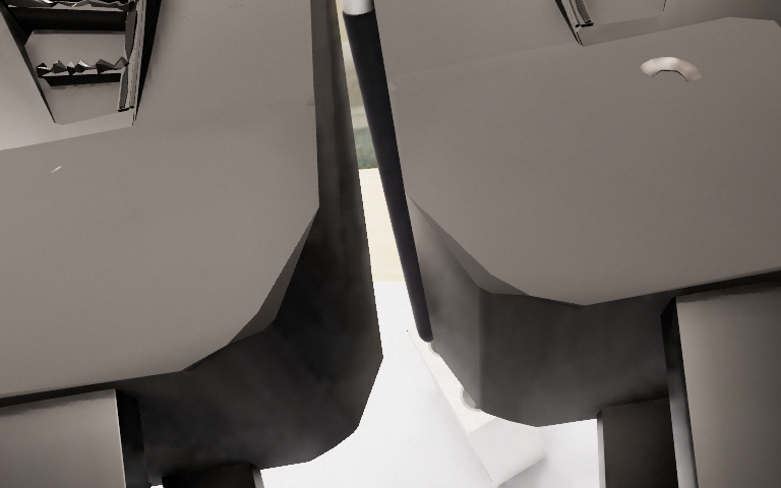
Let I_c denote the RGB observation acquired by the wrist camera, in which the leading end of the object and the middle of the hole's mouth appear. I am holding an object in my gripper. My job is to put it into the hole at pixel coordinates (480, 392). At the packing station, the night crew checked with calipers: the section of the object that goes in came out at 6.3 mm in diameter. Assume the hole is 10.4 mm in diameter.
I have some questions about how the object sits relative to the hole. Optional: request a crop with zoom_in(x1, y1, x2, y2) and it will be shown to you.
zoom_in(330, 290, 510, 470)
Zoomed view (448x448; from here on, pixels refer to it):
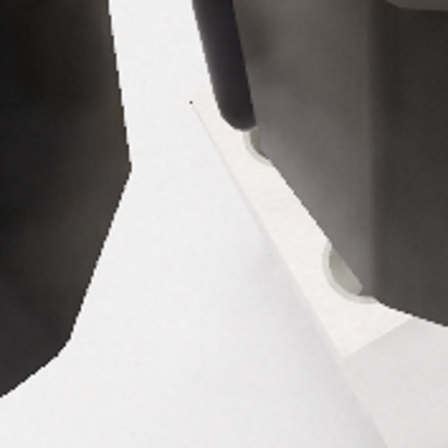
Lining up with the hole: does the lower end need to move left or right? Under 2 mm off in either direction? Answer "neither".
right
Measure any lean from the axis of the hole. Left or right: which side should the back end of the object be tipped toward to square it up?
Left
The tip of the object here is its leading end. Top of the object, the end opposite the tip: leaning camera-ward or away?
Camera-ward
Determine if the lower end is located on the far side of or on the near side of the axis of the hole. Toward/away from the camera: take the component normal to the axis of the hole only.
far side
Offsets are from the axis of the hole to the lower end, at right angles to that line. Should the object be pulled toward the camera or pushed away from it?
pulled
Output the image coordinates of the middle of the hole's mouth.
(372, 256)
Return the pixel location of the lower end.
(246, 121)
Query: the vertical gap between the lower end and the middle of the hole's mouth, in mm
13.6
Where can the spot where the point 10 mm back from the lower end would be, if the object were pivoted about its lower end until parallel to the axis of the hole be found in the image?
(221, 72)
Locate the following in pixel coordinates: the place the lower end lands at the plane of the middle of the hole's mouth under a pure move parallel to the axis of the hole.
(277, 183)
